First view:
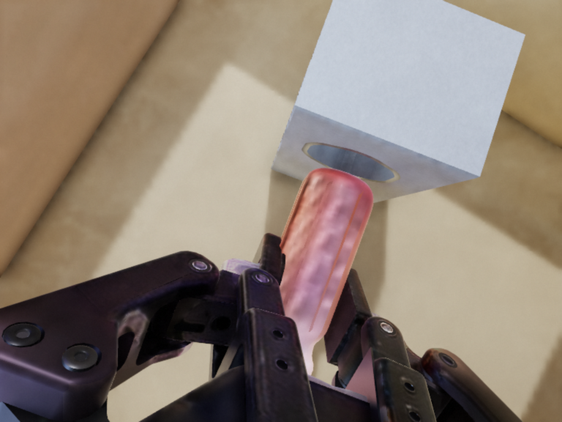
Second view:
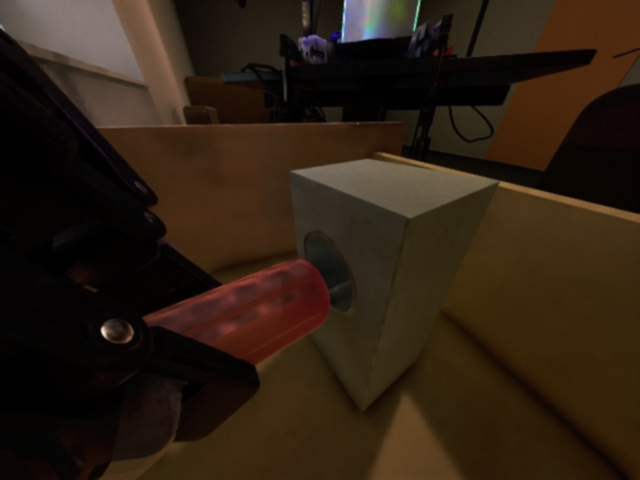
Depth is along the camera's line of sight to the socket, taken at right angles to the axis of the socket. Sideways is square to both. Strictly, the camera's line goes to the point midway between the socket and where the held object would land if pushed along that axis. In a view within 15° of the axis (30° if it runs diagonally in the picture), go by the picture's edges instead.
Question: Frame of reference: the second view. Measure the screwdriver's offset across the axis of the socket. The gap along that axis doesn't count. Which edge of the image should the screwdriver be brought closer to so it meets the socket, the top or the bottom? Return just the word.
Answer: top

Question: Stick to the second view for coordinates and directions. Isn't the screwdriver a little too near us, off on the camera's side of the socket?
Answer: No

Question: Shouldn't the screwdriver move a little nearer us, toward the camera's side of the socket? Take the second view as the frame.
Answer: Yes
